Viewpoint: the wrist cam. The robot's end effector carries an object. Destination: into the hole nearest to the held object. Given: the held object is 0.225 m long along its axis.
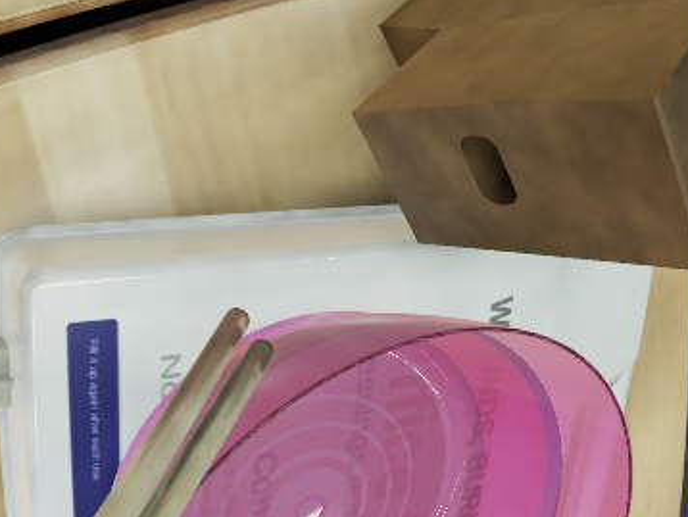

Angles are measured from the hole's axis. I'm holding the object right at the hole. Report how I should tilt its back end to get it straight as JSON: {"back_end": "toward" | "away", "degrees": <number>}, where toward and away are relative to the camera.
{"back_end": "away", "degrees": 10}
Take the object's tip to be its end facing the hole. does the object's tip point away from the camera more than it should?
yes
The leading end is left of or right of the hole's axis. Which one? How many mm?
10.2 mm left
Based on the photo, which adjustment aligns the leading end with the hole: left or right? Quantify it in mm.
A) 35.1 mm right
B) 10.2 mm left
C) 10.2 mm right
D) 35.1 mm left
C
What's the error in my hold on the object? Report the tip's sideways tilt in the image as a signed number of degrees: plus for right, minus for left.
-13°
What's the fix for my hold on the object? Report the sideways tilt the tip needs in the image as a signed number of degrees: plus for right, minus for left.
13°
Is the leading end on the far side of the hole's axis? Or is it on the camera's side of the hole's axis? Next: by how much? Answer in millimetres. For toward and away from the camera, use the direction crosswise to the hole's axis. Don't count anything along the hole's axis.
0.7 mm to the camera's side
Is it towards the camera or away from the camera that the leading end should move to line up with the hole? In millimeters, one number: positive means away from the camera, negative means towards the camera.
0.7
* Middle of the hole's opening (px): (488, 171)
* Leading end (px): (253, 328)
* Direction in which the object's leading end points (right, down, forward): [0.49, -0.69, 0.54]
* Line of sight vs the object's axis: 60°
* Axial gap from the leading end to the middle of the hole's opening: 52.3 mm
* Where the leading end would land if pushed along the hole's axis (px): (448, 129)
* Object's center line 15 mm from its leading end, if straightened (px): (183, 397)
